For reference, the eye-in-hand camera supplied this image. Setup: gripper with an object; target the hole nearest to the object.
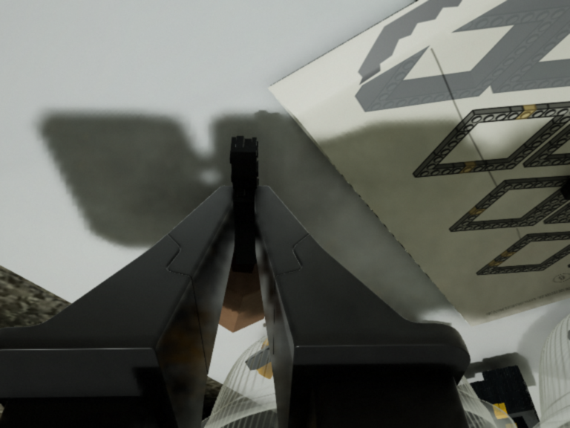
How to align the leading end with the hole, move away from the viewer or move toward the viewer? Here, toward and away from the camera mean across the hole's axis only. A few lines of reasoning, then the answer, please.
Leading end at [247, 256], hole at [244, 262]
Gap along the axis ≈ 6.5 mm
Pushed straight in, it lands at [244, 267]
Its miss has a component of 4.1 px toward the viewer
Scale that way ≈ 2.43 px/mm
Offset = 4.1 / 2.43 = 1.7 mm
Answer: away
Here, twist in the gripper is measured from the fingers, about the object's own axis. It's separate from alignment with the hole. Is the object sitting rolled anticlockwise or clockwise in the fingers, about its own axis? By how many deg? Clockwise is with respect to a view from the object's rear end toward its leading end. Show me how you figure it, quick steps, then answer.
Across its leading end, its midline runs from [236, 256] to [257, 256]
Square in the fingers, that would run from [236, 256] to [257, 256]
So it's rolled about 0°
Answer: 0°
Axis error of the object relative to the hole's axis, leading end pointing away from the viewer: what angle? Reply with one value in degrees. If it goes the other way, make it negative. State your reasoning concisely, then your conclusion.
Leading end at [247, 256]
30 mm back along its center line: [244, 188]
If it were straight, that would be at [263, 196]
The difference has a component of 3.5 px away from the viewer
At about 2.56 px/mm, that's 3.5 / 2.56 = 1.4 mm
Its rear end leans asin(1.4 / 30) = 3° that way, so its leading end points toward the viewer
Answer: -3
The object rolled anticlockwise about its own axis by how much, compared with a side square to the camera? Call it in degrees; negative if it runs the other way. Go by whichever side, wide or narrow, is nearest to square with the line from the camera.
-4
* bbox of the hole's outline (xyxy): [230, 252, 257, 273]
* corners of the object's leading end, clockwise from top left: [237, 248], [258, 248], [257, 264], [236, 264]
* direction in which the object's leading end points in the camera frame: [-0.03, 0.70, 0.71]
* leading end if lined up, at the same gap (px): [247, 252]
